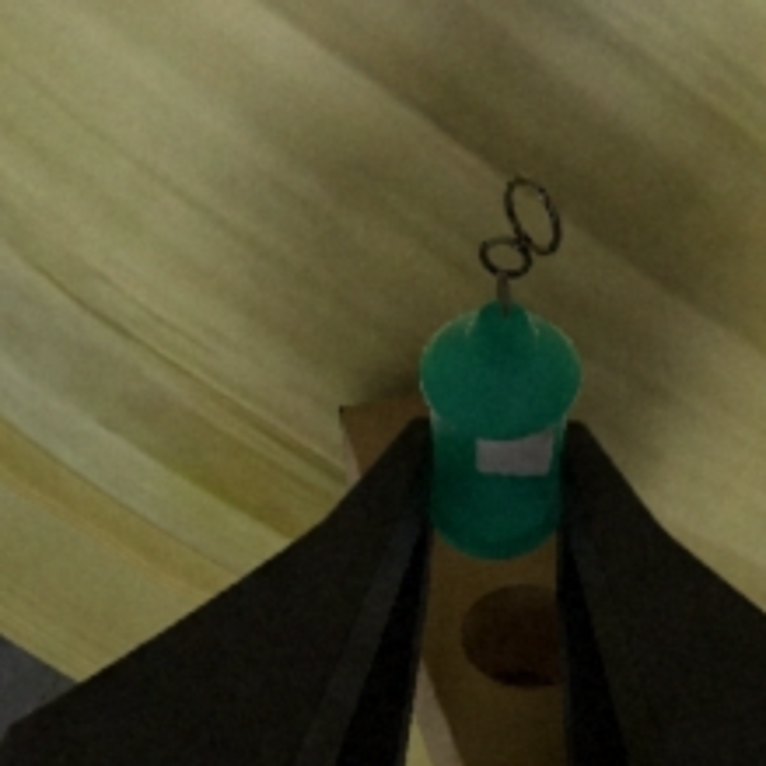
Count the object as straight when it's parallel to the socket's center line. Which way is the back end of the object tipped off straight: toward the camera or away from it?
The back end is tipped toward the camera.

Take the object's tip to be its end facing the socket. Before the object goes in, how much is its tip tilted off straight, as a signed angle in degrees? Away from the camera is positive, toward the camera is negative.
+15°

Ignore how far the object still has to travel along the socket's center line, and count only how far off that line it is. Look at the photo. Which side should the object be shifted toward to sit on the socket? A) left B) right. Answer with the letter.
B
